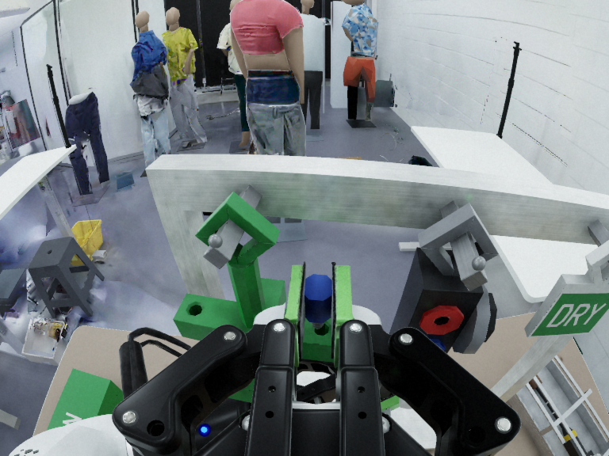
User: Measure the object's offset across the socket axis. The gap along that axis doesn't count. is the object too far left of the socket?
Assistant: yes
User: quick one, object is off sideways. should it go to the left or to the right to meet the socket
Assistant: to the right
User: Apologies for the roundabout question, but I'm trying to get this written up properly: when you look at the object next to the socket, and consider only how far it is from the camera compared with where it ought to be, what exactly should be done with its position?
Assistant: Move it farther from the camera
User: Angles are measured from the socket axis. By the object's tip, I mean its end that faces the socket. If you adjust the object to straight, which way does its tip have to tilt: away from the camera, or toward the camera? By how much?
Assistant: Toward the camera, 4.7 degrees
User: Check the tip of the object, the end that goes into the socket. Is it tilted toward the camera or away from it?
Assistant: Away from it
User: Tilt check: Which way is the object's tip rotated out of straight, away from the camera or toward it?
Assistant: The tip is rotated 4.7° away from the camera.
